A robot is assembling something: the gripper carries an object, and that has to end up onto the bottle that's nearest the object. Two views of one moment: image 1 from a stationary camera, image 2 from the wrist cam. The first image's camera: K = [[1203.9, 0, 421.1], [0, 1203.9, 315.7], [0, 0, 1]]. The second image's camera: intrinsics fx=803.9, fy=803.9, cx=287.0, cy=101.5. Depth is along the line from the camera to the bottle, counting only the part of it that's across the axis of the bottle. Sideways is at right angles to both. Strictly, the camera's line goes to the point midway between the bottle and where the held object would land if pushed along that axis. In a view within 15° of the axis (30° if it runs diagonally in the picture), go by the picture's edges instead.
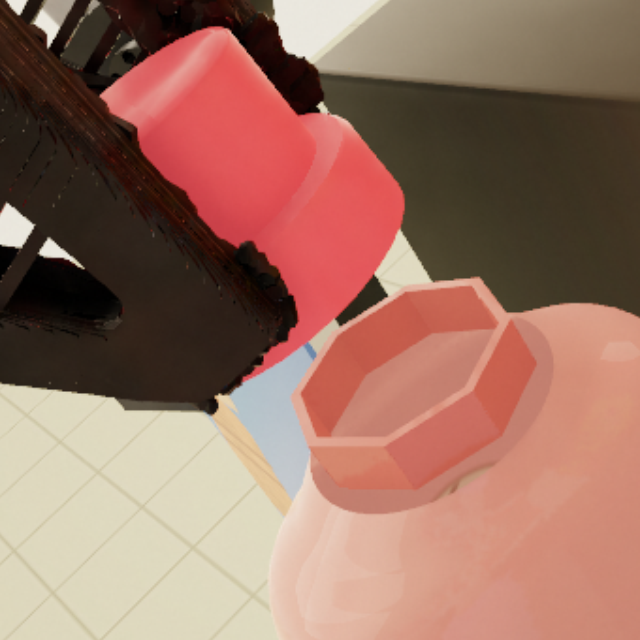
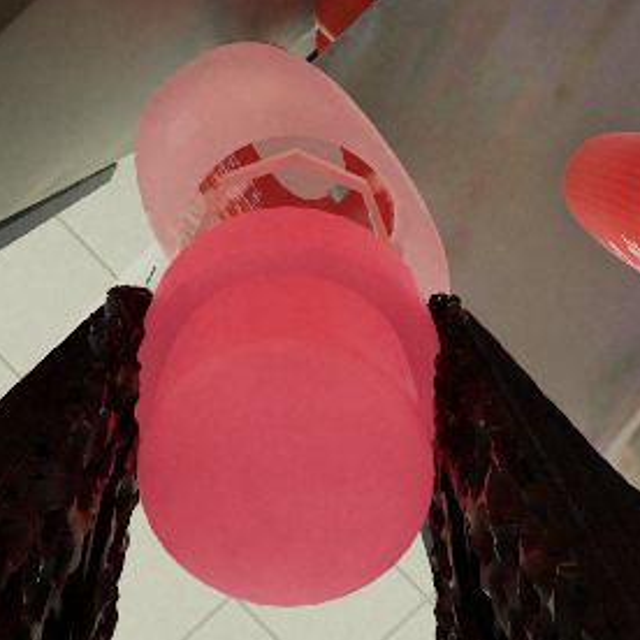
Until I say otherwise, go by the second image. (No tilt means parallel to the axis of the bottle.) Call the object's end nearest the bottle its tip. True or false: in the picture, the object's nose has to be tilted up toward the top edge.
False

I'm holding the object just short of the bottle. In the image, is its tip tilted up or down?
Up

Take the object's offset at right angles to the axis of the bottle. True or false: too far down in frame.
True
